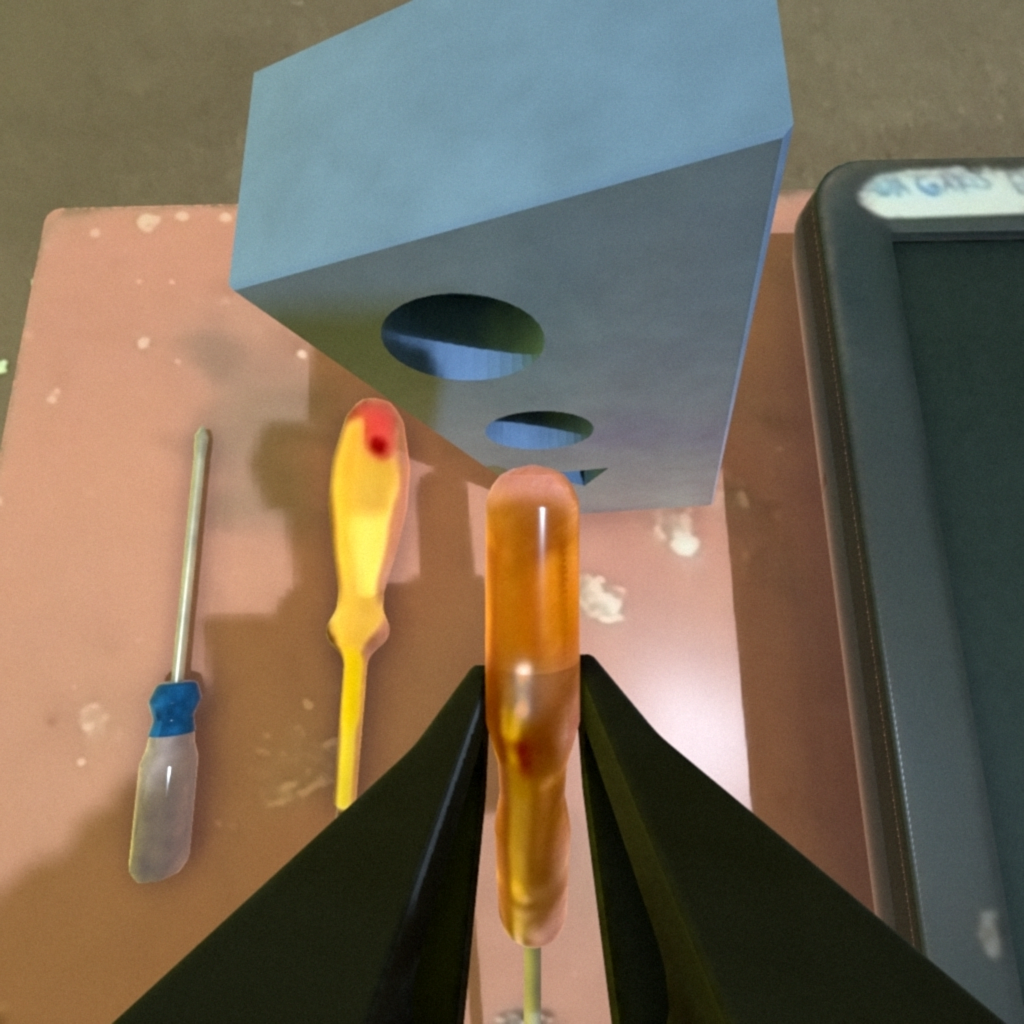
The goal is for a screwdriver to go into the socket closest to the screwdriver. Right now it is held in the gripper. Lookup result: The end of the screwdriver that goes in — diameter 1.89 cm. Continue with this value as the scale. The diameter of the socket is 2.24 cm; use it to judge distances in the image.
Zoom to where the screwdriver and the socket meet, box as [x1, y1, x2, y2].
[270, 410, 740, 880]
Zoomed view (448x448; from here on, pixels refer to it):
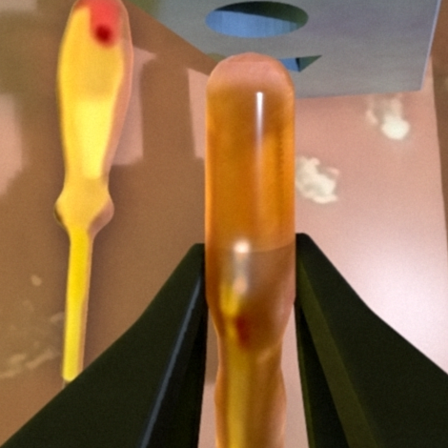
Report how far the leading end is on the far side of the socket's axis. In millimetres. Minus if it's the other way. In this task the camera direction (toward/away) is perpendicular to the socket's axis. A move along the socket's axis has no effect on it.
-2
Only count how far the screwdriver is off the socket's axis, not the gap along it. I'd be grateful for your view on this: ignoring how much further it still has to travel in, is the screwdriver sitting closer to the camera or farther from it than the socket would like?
closer
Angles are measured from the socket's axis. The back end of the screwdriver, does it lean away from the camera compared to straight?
Yes
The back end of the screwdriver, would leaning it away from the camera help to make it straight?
No
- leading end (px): [250, 52]
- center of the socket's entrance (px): [256, 21]
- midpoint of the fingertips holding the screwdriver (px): [250, 259]
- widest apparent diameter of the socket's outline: 103 px
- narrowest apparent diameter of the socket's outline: 36 px
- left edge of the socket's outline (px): [205, 22]
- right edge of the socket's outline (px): [308, 19]
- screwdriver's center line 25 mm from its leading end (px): [250, 169]
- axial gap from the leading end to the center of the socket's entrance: 8 mm
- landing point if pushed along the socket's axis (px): [249, 17]
